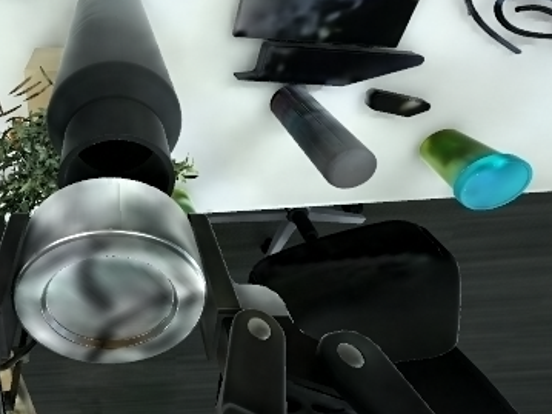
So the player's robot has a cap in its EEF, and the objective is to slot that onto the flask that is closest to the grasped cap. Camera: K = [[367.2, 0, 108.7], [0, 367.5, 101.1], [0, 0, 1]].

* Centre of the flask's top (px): (116, 183)
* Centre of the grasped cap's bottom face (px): (109, 244)
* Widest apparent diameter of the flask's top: 119 px
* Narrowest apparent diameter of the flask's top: 91 px
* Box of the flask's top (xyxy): [57, 134, 175, 225]
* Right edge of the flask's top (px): (176, 182)
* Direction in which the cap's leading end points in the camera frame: [-0.01, -0.42, 0.91]
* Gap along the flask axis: 31 mm
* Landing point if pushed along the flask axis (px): (108, 183)
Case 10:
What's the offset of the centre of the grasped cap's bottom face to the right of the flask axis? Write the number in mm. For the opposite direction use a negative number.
-3
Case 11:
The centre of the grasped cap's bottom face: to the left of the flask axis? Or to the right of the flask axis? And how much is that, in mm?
Left, 3 mm
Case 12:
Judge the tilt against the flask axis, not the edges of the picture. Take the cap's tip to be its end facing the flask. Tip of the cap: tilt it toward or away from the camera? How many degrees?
Toward, 3°
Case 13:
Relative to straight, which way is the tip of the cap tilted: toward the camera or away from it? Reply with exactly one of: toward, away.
away
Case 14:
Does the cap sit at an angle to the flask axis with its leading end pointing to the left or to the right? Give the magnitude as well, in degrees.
0°
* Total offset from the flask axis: 3 mm
